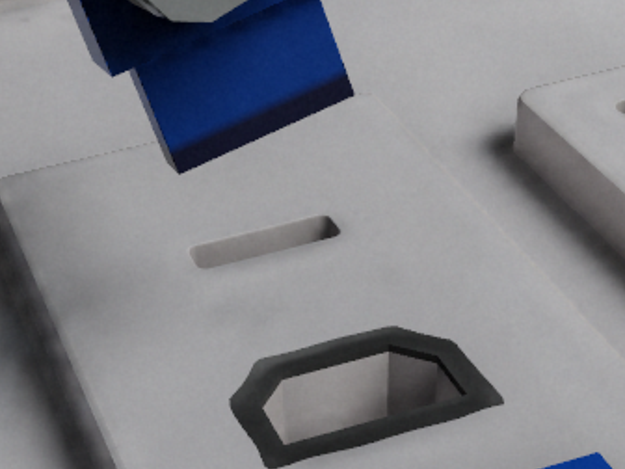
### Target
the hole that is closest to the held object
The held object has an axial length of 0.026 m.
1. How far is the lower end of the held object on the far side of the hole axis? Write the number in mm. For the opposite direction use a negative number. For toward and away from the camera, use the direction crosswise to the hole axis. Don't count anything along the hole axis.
4.2
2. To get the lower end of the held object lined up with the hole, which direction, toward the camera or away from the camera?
Toward
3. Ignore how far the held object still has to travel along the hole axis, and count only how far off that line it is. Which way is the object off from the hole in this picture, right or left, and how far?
Left, 8.5 mm
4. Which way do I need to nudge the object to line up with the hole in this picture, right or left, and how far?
Right, 8.5 mm
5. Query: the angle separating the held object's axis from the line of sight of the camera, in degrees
77
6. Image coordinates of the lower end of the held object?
[256, 127]
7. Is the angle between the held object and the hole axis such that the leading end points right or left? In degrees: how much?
19° right
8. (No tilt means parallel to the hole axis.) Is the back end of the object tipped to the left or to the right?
left
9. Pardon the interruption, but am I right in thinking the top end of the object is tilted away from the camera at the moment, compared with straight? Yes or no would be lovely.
Yes
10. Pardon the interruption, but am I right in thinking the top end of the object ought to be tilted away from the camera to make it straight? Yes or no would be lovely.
No
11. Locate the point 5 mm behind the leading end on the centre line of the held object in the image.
[235, 74]
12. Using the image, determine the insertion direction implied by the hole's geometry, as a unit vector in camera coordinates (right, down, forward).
[0.09, 0.78, 0.62]
